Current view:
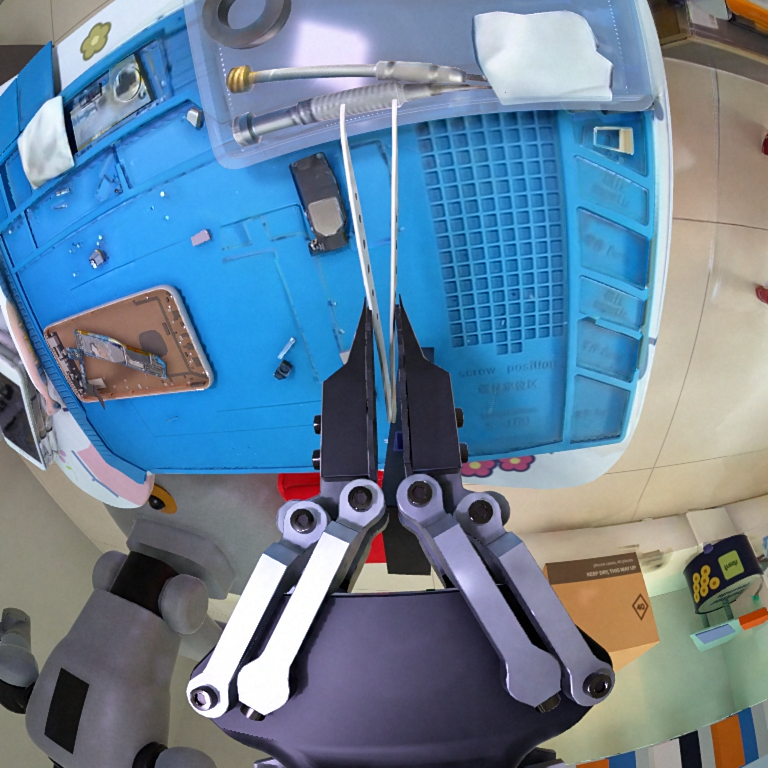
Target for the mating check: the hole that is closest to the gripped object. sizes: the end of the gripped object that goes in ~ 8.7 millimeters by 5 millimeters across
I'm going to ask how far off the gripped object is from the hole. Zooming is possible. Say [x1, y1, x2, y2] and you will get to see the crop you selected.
[320, 370, 440, 490]
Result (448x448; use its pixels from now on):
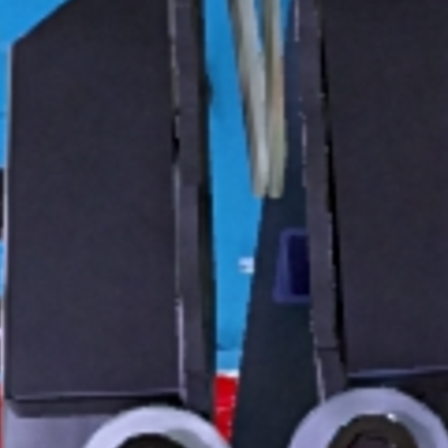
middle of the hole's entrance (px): (309, 265)
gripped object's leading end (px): (269, 174)
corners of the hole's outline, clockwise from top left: (286, 235), (338, 236), (334, 296), (279, 295)
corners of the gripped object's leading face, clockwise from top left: (257, 152), (286, 152), (281, 198), (251, 198)
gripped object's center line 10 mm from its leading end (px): (263, 95)
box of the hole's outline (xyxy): [279, 235, 338, 296]
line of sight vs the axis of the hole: 47 degrees
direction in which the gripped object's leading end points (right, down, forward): [0.07, 0.83, 0.56]
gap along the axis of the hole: 11.7 mm
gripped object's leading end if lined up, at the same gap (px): (305, 181)
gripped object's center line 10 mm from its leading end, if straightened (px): (263, 96)
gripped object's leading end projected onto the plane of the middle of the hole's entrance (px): (275, 258)
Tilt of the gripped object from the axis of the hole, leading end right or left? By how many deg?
0 degrees
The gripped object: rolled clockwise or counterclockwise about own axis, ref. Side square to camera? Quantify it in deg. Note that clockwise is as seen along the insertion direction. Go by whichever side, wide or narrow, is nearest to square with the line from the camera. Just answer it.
7 degrees clockwise
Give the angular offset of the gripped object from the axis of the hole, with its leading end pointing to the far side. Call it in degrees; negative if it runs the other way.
-1
